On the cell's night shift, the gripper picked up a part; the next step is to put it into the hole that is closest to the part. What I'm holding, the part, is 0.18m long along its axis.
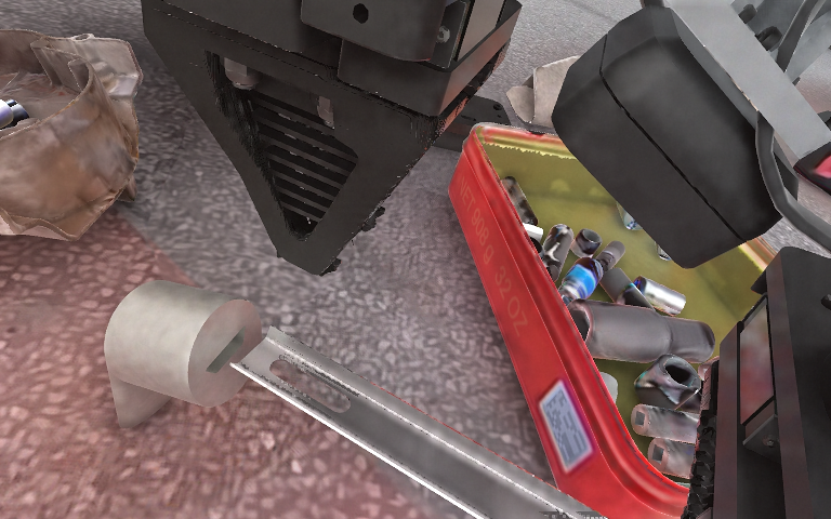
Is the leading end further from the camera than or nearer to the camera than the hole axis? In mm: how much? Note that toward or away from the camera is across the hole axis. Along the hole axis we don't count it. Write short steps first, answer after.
Leading end at (251, 347), hole at (228, 352)
Gap along the axis ≈ 6.9 mm
Pushed straight in, it lands at (236, 343)
Its miss has a component of 4.2 px further from the camera
Scale that way ≈ 1.64 px/mm
Offset = 4.2 / 1.64 = 2.6 mm
So: 2.6 mm further

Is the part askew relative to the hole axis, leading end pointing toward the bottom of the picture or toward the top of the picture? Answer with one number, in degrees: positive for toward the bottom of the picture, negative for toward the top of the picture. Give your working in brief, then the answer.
Leading end at (251, 347)
50 mm back along its center line: (368, 416)
If it were straight, that would be at (378, 381)
The difference has a component of 37.4 px toward the bottom of the picture
At about 3.12 px/mm, that's 37.4 / 3.12 = 12.0 mm
Its back end leans asin(12.0 / 50) = 14° that way, so its leading end points toward the top of the picture
So: -14

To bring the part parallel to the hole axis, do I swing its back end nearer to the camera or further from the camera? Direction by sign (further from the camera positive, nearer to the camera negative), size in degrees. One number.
-5

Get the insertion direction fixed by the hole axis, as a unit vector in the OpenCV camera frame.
[-0.94, -0.17, 0.30]
